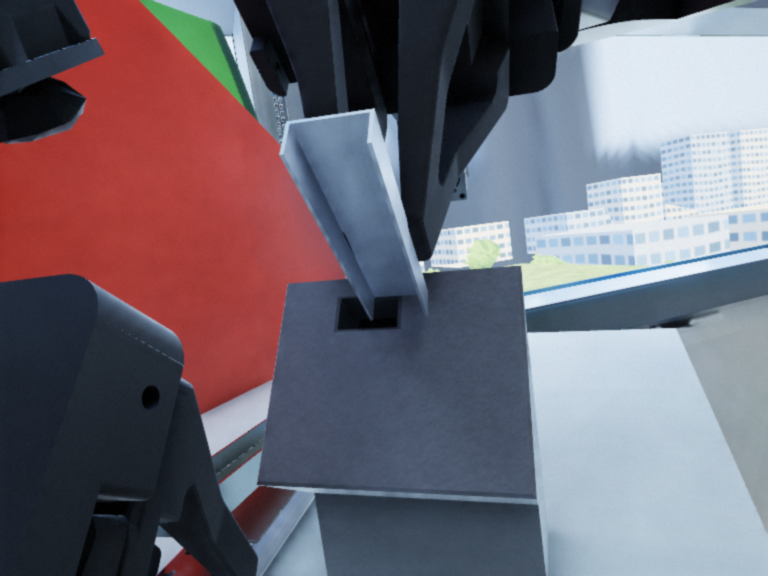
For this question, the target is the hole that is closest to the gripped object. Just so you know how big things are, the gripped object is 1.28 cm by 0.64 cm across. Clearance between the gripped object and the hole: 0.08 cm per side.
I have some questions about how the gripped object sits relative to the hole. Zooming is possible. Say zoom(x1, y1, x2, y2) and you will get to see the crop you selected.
zoom(310, 150, 520, 360)
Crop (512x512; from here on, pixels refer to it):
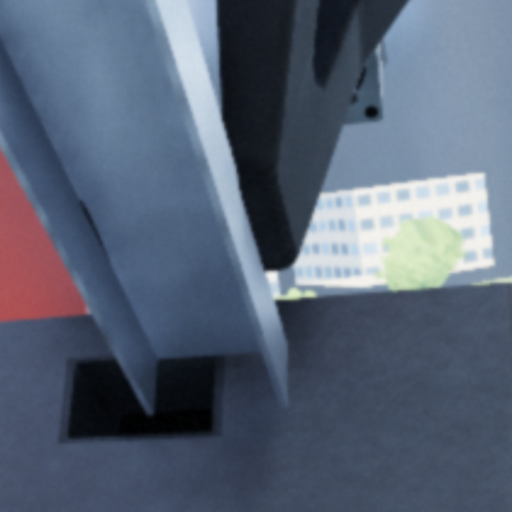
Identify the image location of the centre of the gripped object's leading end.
(217, 380)
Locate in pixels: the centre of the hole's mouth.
(141, 396)
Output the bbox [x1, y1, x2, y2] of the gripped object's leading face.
[147, 345, 287, 415]
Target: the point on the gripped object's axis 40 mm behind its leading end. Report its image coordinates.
(96, 87)
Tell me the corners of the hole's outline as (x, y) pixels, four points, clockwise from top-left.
(75, 362), (215, 353), (211, 431), (67, 438)
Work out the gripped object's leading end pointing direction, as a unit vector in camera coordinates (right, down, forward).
[0.22, 0.49, 0.84]
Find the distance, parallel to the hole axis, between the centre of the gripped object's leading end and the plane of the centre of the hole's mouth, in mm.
2.9 mm
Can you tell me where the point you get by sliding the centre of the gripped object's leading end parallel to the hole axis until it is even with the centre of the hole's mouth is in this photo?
(225, 392)
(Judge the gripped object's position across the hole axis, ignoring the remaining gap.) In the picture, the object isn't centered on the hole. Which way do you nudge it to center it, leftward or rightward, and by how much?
Leftward, 8.3 mm
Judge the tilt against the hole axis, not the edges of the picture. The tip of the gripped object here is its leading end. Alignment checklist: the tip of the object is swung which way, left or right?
left
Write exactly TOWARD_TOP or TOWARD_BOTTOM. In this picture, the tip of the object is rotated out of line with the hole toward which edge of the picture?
TOWARD_BOTTOM
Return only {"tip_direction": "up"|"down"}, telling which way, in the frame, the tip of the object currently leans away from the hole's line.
{"tip_direction": "down"}
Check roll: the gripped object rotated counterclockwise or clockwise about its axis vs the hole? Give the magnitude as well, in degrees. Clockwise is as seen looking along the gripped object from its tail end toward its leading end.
Counterclockwise, 2°
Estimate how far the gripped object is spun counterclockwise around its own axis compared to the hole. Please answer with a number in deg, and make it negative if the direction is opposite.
2
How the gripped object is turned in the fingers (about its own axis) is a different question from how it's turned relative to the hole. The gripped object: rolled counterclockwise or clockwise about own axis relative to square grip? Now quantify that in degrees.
0°
